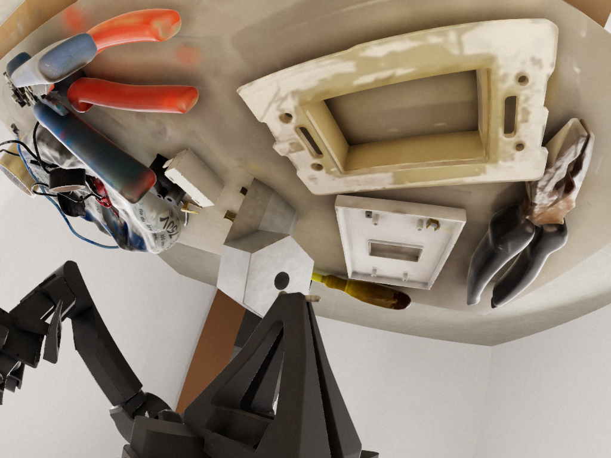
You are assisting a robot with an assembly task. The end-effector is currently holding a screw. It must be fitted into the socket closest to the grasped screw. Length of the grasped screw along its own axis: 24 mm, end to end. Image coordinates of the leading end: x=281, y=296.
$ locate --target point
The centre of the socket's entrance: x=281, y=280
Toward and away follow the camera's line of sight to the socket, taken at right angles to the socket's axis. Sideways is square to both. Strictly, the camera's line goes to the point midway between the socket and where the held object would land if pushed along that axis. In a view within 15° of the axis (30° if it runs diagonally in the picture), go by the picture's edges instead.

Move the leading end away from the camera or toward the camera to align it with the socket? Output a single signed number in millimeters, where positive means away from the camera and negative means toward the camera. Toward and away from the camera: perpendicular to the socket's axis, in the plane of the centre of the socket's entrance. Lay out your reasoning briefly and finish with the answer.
Leading end at x=281, y=296, socket at x=281, y=280
Gap along the axis ≈ 11.9 mm
Pushed straight in, it lands at x=267, y=290
Its miss has a component of 9.4 px toward the camera
Scale that way ≈ 1.42 px/mm
Offset = 9.4 / 1.42 = 6.6 mm
Answer: 6.6

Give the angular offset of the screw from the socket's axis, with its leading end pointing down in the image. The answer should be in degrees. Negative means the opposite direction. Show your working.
Leading end at x=281, y=296
20 mm back along its center line: x=312, y=298
If it were straight, that would be at x=307, y=308
The difference has a component of 10.5 px up in the image
At about 2.18 px/mm, that's 10.5 / 2.18 = 4.8 mm
Its back end leans asin(4.8 / 20) = 14° that way, so its leading end points down in the image
Answer: 14

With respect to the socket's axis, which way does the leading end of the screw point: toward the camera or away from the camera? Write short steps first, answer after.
Leading end at x=281, y=296
20 mm back along its center line: x=312, y=298
If it were straight, that would be at x=307, y=308
The difference has a component of 1.7 px away from the camera
At about 1.49 px/mm, that's 1.7 / 1.49 = 1.1 mm
Its back end leans asin(1.1 / 20) = 3° that way, so its leading end points toward the camera
Answer: toward

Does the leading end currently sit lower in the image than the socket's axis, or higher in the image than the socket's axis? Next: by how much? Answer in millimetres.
lower, 8.1 mm
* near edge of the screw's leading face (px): x=276, y=295
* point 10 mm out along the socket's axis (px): x=293, y=285
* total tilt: 14°
